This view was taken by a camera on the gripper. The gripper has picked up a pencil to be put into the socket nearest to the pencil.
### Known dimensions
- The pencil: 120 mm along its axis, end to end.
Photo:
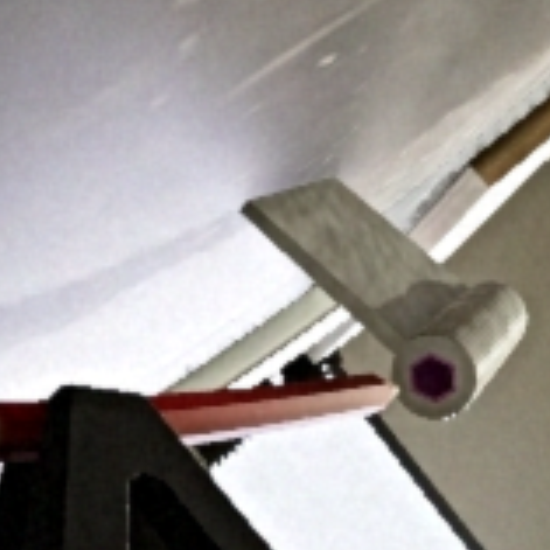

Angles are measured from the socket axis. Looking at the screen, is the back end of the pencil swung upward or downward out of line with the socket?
upward

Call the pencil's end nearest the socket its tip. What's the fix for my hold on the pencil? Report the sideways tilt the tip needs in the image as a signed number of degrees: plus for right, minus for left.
-11°

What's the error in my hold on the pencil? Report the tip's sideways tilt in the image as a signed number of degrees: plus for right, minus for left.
11°

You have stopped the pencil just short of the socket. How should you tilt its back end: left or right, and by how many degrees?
Right, 11°

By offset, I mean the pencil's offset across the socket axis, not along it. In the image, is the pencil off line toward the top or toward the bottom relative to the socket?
Toward the top

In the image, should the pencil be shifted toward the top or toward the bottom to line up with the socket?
Toward the bottom
